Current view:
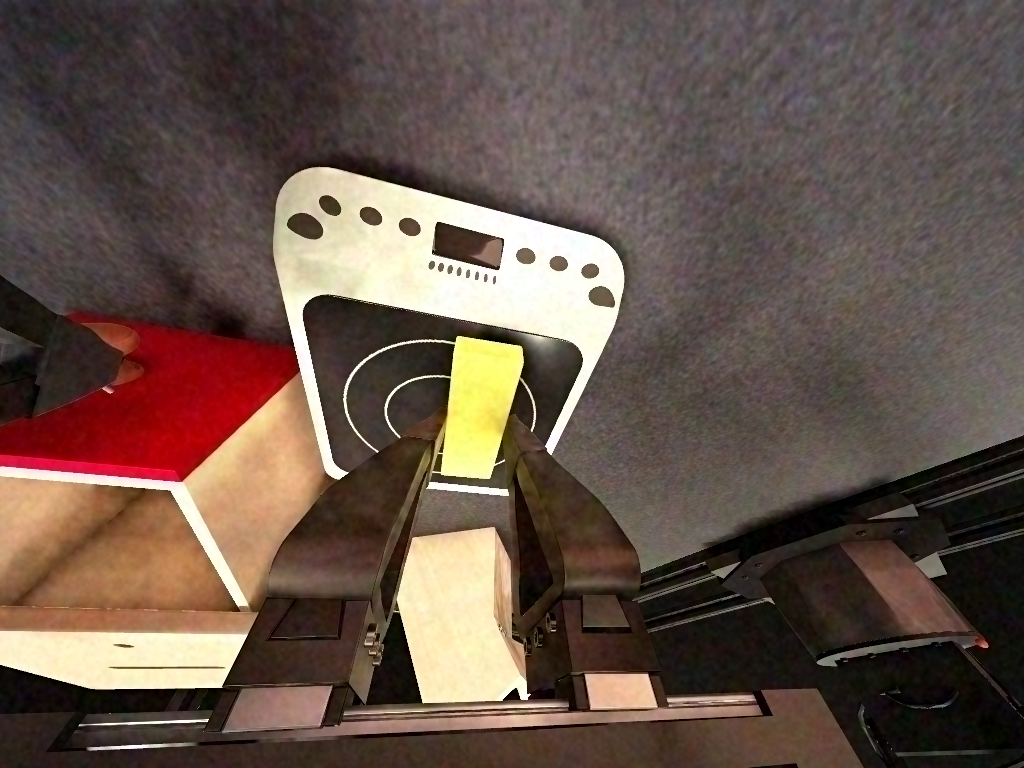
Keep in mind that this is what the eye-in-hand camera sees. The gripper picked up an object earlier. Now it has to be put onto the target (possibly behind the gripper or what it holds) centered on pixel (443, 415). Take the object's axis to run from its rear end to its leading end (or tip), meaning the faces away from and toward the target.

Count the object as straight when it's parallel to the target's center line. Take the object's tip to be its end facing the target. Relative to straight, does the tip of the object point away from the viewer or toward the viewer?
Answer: toward
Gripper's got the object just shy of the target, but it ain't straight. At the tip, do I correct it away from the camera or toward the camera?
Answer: Away
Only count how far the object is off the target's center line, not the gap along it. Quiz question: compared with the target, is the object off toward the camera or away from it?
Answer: Toward it
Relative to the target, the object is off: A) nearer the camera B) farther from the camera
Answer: A
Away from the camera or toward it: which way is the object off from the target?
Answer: toward
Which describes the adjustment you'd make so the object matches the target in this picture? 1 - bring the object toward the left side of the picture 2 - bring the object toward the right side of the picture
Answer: 1
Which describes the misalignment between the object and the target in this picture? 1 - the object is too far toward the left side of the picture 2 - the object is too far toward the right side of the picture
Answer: 2
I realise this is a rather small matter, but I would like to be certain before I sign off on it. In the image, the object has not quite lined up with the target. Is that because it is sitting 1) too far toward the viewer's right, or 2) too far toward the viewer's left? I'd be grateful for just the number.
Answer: 1
